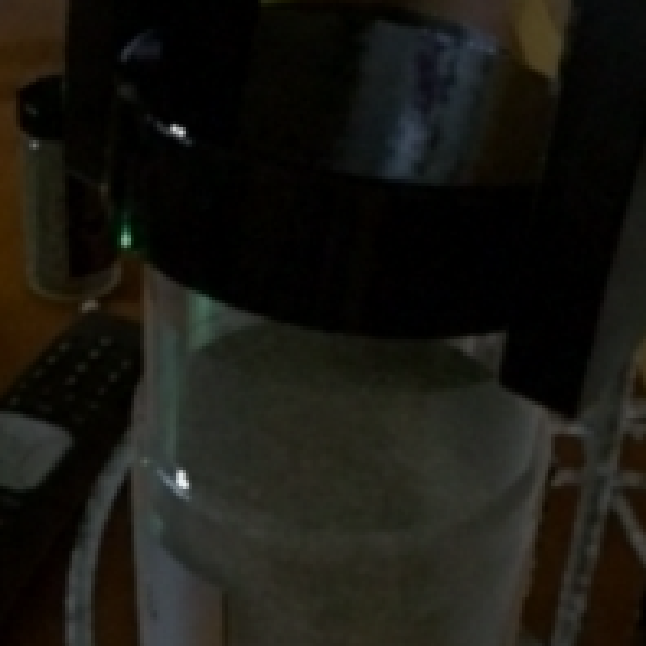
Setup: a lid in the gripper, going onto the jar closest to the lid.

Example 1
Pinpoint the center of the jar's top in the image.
(344, 399)
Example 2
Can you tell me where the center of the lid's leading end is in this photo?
(347, 214)
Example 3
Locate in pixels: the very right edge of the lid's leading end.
(585, 254)
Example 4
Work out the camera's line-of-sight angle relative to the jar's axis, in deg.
54°
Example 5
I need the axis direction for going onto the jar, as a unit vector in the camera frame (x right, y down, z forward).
[-0.18, 0.84, 0.52]
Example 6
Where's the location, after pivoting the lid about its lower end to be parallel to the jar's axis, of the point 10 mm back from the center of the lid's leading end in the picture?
(357, 114)
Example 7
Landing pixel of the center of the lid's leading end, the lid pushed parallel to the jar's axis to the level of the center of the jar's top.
(333, 387)
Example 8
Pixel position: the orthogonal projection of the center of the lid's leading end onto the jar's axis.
(359, 225)
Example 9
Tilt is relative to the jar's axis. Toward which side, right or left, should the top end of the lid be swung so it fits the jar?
left
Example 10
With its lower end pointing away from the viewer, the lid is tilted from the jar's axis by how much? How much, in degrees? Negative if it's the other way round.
-3
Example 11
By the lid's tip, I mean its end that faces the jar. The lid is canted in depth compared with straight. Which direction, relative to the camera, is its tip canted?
Toward the camera
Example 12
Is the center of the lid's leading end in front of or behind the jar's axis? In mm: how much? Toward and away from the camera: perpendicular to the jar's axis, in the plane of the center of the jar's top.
Behind, 1.9 mm
